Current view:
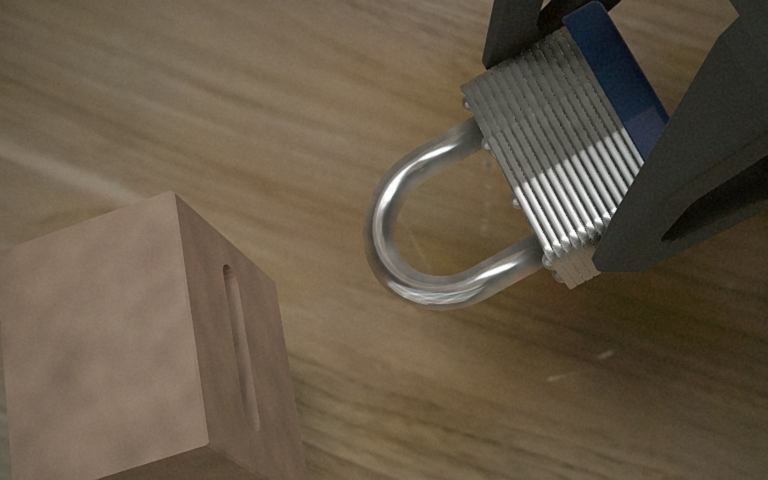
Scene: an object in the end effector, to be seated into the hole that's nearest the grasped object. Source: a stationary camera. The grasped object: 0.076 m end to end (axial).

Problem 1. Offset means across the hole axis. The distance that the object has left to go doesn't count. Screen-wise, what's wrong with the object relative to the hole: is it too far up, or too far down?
It's too far up on the screen.

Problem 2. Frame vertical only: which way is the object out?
Toward the top

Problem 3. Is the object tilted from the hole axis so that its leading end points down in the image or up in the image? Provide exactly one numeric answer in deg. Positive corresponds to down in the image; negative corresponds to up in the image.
10.7

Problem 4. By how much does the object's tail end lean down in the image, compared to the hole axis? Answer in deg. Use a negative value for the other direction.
-10.7

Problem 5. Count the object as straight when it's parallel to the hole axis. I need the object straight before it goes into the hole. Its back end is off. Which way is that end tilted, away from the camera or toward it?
Away from the camera.

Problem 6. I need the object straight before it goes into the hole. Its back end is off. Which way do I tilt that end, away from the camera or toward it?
Toward the camera.

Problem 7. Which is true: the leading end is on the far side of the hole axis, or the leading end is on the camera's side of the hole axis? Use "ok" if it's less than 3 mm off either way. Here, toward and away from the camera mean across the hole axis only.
far side
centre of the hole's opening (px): [241, 346]
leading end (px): [369, 266]
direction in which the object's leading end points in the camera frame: [-0.86, 0.48, 0.15]
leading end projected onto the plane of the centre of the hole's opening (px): [235, 311]
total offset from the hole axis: 0.0091 m
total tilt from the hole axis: 11.3 deg
